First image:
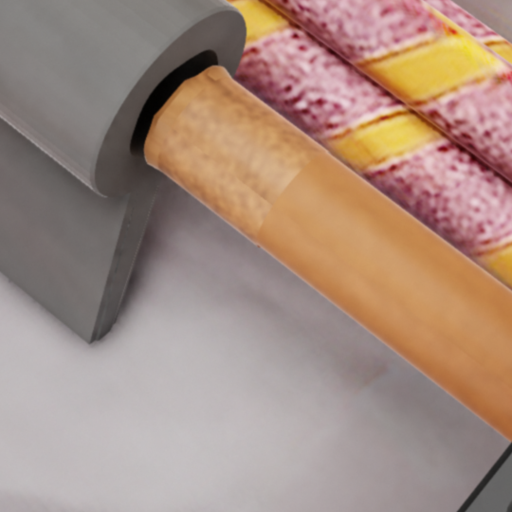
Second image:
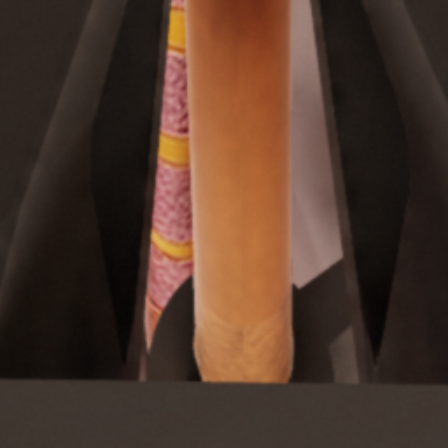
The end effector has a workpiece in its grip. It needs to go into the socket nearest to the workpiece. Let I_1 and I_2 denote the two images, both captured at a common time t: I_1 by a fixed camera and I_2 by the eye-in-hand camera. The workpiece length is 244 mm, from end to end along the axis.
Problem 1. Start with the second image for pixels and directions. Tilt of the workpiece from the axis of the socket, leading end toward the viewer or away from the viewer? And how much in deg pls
away, 0.8°
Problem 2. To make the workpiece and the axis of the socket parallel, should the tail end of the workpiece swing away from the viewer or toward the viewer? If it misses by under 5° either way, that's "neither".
neither
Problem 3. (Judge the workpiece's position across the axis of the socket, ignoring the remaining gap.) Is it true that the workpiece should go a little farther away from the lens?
No
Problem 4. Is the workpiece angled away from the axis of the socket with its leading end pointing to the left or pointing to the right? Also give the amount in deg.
right, 0.3°
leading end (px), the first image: (180, 112)
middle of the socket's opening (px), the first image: (173, 106)
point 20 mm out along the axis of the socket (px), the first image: (274, 183)
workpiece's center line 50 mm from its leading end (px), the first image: (436, 308)
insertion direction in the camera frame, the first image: [-0.78, -0.60, 0.15]
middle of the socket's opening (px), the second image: (239, 369)
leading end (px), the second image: (243, 351)
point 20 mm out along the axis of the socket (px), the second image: (238, 289)
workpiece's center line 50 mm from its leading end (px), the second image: (240, 146)
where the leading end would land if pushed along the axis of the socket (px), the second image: (243, 354)
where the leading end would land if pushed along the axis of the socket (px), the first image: (177, 110)
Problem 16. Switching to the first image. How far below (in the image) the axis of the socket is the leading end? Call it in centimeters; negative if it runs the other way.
0.01
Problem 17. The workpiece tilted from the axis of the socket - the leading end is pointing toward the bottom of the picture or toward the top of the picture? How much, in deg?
0.0°
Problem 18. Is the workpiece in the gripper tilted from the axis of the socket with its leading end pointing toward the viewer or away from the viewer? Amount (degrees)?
away, 0.8°
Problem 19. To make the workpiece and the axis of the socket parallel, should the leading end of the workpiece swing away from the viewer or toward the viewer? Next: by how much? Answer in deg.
toward, 0.8°
